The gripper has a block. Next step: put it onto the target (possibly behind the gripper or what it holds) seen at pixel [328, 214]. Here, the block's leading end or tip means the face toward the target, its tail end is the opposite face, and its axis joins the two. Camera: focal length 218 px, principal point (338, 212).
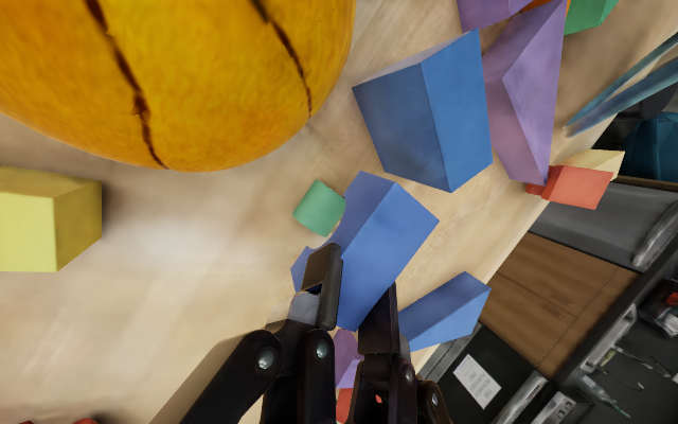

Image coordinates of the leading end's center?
(346, 233)

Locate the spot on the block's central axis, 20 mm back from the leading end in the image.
(358, 247)

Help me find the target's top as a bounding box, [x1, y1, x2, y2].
[310, 194, 346, 235]

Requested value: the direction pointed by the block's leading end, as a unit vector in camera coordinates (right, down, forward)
[-0.33, -0.31, 0.89]

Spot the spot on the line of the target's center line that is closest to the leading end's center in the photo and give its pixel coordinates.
(345, 233)

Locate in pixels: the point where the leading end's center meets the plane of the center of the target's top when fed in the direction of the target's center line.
(328, 215)

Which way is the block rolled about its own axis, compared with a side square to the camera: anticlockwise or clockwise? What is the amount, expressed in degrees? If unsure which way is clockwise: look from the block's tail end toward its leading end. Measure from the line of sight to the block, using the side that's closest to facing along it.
14.6 deg anticlockwise

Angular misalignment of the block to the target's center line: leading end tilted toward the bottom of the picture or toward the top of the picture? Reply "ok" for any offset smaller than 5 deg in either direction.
ok

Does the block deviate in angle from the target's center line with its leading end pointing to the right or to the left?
right

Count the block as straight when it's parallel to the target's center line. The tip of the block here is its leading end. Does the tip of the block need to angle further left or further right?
Further left

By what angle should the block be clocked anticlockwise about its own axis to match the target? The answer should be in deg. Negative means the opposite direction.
0.7
